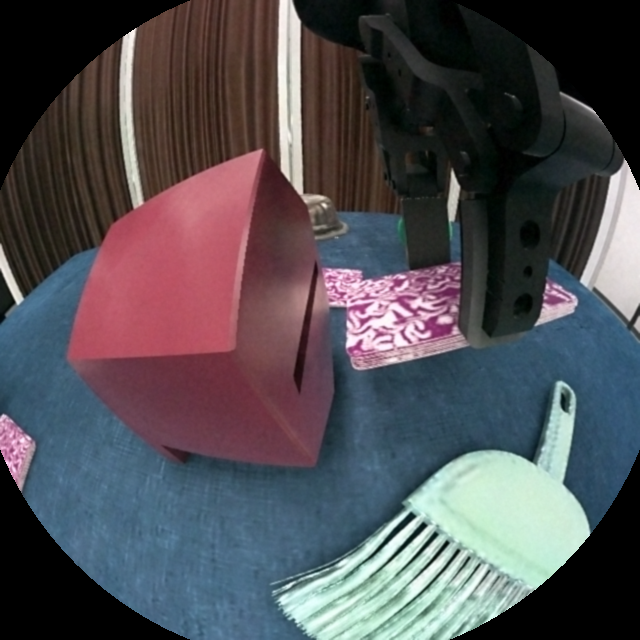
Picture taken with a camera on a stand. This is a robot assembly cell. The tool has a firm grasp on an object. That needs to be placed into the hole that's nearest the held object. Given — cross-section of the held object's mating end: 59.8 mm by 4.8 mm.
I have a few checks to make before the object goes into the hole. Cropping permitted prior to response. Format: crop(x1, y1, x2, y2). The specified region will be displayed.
crop(240, 160, 530, 450)
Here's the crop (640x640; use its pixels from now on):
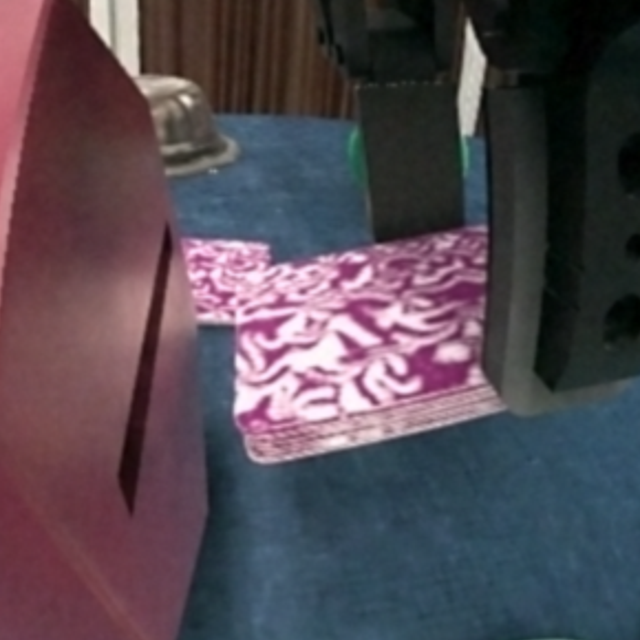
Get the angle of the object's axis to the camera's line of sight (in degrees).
84
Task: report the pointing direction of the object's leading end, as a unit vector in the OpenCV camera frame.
[-0.95, 0.20, 0.22]
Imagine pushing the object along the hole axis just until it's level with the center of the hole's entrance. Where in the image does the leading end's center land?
(180, 351)
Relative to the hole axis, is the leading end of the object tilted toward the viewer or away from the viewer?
Away
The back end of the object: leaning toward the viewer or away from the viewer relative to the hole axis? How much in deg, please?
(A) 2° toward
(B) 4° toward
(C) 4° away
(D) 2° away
A
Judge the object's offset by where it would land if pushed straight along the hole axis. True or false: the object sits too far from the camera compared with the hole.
True
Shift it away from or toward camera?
Toward
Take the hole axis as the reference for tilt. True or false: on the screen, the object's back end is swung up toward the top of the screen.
True
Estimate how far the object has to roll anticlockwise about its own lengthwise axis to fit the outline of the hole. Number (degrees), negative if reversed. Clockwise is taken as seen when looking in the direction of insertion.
10
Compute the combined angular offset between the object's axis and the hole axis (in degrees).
5
